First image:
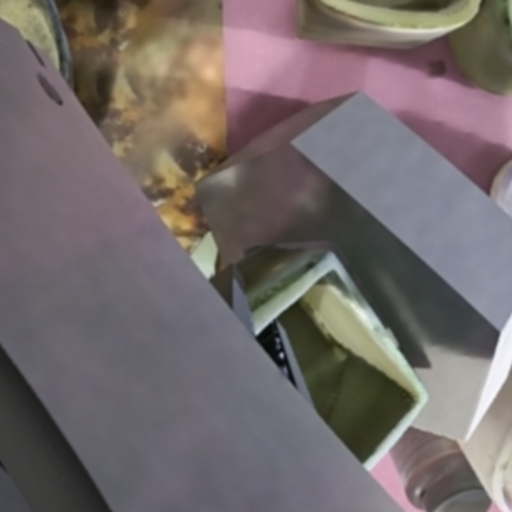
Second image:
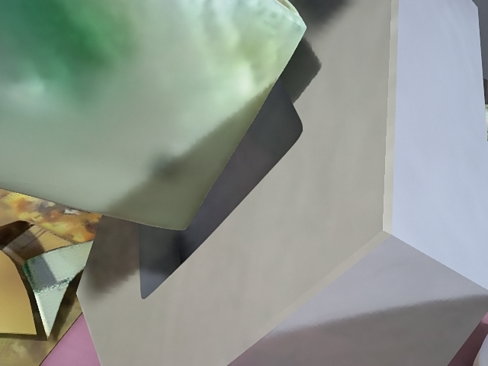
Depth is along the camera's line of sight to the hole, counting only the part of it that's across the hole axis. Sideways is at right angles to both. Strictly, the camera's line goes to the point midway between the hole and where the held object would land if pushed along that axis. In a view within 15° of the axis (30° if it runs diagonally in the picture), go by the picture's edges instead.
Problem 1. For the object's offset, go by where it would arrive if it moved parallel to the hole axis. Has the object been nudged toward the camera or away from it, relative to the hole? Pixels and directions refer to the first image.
Toward it
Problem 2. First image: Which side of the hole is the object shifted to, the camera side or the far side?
The camera side, 20.8 mm.
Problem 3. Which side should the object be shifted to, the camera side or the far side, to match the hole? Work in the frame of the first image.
The far side, 20.8 mm.
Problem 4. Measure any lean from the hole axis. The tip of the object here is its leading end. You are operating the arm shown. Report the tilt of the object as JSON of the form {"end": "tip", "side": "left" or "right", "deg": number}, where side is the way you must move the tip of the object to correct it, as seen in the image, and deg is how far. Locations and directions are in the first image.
{"end": "tip", "side": "left", "deg": 3}
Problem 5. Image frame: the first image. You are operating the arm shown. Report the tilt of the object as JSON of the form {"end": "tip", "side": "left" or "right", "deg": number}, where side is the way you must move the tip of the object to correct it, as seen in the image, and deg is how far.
{"end": "tip", "side": "left", "deg": 3}
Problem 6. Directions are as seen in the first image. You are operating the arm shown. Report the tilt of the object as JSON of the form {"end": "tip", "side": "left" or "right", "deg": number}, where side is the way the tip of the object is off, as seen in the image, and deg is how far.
{"end": "tip", "side": "right", "deg": 3}
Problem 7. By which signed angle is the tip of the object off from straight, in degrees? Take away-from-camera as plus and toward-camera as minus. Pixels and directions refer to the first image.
-8°
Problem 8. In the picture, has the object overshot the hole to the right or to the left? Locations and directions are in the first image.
It has overshot to the right.
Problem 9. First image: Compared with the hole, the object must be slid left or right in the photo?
Left
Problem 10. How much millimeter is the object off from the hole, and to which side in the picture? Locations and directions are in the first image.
4.1 mm to the right
